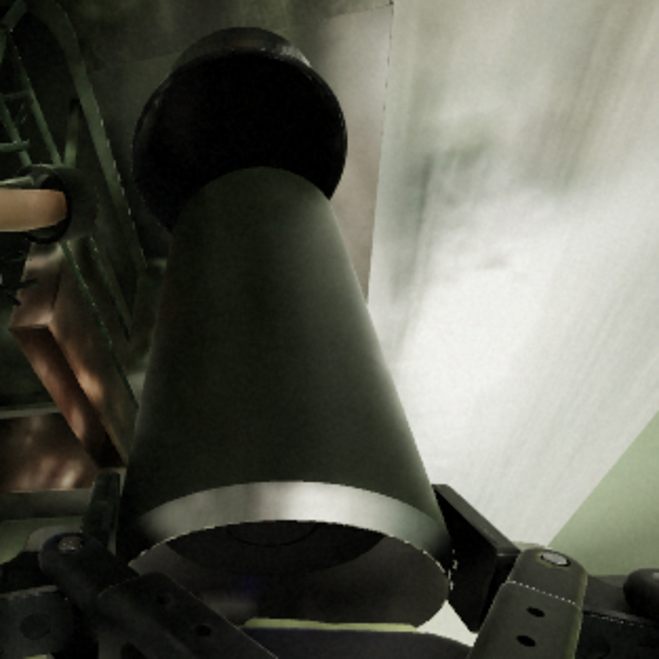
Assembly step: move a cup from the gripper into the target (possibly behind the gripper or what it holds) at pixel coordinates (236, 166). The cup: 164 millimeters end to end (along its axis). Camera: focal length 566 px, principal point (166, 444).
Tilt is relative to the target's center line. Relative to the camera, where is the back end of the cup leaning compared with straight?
Toward the camera
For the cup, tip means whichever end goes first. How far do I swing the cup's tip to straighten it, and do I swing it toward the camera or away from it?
7°, toward the camera
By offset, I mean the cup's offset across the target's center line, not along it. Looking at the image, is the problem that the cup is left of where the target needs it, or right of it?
It's right of it.
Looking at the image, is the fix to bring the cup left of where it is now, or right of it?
The fix is to bring it left.
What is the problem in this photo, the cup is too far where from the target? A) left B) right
B
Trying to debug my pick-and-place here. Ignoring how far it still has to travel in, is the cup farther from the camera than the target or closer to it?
Farther
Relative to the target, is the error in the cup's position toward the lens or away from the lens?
Away from the lens
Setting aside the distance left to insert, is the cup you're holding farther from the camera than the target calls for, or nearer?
Farther
